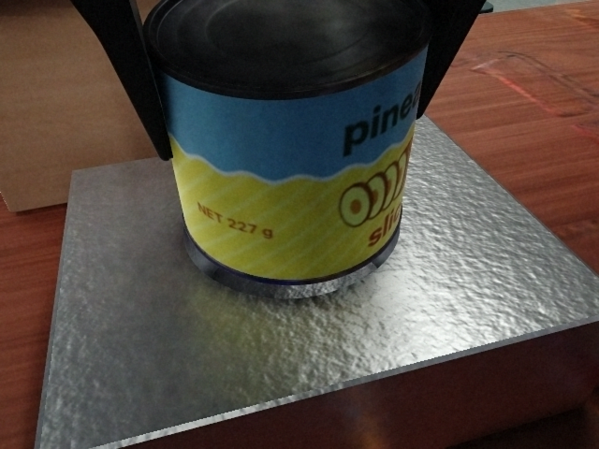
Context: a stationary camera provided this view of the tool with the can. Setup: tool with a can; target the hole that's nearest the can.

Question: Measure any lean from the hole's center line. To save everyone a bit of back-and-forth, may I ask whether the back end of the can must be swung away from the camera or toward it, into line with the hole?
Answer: Away

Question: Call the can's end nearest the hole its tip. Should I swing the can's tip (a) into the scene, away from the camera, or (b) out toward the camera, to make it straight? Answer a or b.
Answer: b
